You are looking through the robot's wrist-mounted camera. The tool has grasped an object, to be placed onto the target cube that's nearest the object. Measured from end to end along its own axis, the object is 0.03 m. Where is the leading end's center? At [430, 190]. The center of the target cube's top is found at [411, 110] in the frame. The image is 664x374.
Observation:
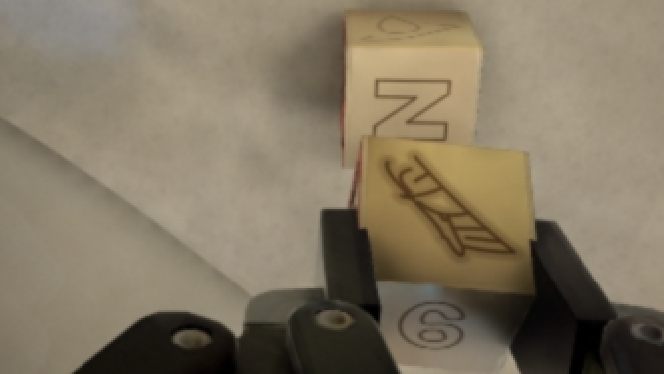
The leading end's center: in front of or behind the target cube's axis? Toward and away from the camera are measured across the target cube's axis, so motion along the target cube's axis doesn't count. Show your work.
Leading end at [430, 190], target cube at [411, 110]
Gap along the axis ≈ 35.2 mm
Pushed straight on, it lands at [414, 120]
Its miss has a component of 9.9 px away from the viewer
Scale that way ≈ 4.18 px/mm
Offset = 9.9 / 4.18 = 2.4 mm
Answer: Behind

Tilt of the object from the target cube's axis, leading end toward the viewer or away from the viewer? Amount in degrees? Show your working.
Leading end at [430, 190]
20 mm back along its center line: [431, 281]
If it were straight, that would be at [441, 242]
The difference has a component of 43.7 px away from the viewer
At about 4.97 px/mm, that's 43.7 / 4.97 = 8.8 mm
Its rear end leans asin(8.8 / 20) = 26° that way, so its leading end points toward the viewer
Answer: 26° toward

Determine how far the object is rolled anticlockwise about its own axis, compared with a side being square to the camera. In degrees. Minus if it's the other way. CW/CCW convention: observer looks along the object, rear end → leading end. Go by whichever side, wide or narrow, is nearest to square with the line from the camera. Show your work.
Across its leading end, its midline runs from [352, 182] to [507, 198]
Square to the camera, that would run from [352, 191] to [509, 189]
So it's rolled about 11° clockwise
Answer: -11

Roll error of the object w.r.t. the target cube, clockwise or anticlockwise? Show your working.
Across its leading end, its midline runs from [352, 182] to [507, 198]
Matched to the target cube, that would run from [351, 186] to [508, 194]
So it's rolled about 5° clockwise
Answer: Clockwise

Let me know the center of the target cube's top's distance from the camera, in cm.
21.3 cm

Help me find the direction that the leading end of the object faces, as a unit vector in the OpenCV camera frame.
[0.06, -0.80, 0.60]

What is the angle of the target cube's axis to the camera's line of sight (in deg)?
22
